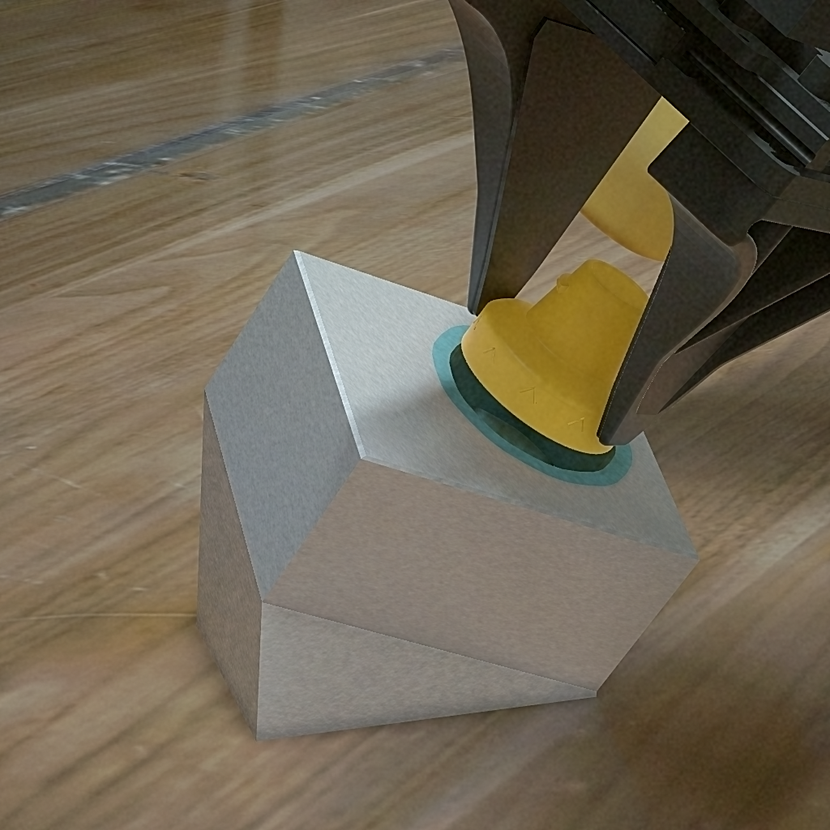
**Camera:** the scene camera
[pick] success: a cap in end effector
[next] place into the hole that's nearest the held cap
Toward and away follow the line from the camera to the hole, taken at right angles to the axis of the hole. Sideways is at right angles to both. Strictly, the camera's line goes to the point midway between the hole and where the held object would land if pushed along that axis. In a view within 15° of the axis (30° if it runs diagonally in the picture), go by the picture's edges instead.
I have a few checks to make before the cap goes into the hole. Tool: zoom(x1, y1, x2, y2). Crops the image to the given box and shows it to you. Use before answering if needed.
zoom(390, 260, 680, 550)
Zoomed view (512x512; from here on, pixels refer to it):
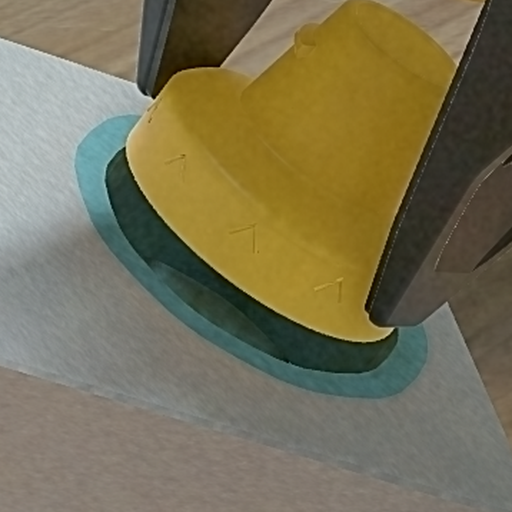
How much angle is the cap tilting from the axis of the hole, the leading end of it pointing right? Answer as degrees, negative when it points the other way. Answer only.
-2
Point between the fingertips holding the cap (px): (277, 212)
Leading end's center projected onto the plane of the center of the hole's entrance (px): (247, 250)
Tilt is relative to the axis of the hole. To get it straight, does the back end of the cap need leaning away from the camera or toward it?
Toward the camera
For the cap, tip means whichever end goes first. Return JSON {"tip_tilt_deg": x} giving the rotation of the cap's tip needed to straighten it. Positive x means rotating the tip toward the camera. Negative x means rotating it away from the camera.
{"tip_tilt_deg": -6}
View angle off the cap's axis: 70°
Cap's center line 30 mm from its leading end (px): (403, 46)
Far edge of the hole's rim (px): (296, 192)
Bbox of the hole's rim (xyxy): [105, 138, 396, 373]
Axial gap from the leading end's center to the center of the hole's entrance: 3 mm
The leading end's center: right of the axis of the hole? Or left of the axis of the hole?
Left
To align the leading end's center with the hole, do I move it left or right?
Right
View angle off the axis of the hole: 63°
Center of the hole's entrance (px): (252, 254)
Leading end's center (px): (260, 231)
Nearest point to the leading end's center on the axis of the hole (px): (266, 235)
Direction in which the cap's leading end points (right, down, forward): [-0.56, 0.74, 0.38]
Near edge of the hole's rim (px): (206, 319)
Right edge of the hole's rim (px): (392, 354)
